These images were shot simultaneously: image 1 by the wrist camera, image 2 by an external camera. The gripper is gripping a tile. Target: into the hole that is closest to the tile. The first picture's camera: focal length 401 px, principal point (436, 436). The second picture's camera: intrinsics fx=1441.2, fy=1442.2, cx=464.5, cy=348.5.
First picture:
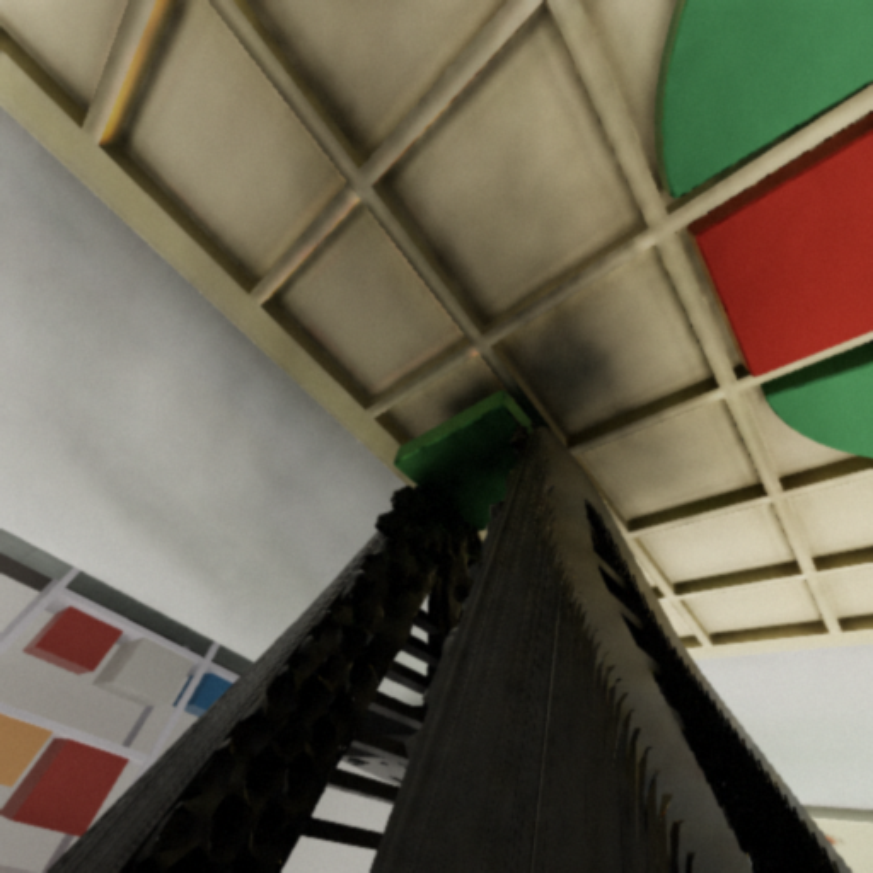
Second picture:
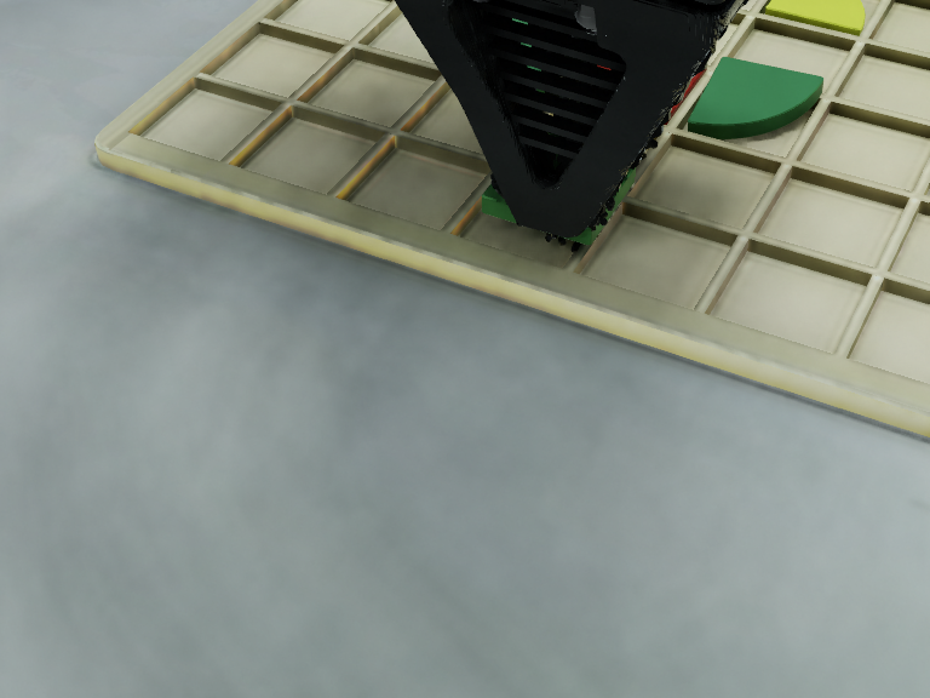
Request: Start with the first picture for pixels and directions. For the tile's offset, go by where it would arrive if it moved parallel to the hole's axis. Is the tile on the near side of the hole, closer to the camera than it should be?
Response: No
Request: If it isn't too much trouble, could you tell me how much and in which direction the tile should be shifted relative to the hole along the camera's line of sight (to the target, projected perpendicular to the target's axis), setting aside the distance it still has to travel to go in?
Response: 1.6 mm toward the camera
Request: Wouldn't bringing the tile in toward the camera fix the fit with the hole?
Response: Yes
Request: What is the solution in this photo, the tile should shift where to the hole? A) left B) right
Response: A
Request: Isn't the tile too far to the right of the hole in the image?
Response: Yes
